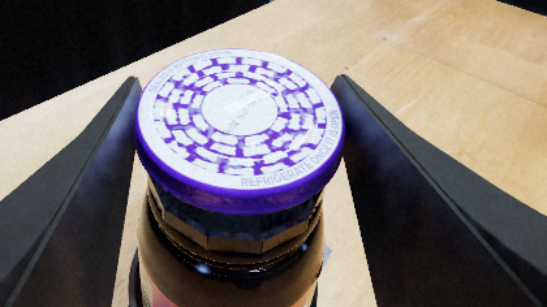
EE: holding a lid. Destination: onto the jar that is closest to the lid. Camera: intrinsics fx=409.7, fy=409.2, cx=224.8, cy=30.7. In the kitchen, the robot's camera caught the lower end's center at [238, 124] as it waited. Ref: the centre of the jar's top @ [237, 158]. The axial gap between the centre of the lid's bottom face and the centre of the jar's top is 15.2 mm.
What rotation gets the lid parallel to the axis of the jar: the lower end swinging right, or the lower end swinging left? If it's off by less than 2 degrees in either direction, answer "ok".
ok
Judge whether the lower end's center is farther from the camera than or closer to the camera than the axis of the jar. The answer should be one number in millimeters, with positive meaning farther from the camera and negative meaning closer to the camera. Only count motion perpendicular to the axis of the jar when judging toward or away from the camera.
0.5
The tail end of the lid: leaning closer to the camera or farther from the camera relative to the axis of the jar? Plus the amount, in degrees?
1 degree closer
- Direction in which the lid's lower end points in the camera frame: [-0.03, 0.85, 0.52]
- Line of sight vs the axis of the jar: 42 degrees
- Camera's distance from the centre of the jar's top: 14.7 cm
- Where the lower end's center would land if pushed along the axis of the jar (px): [235, 157]
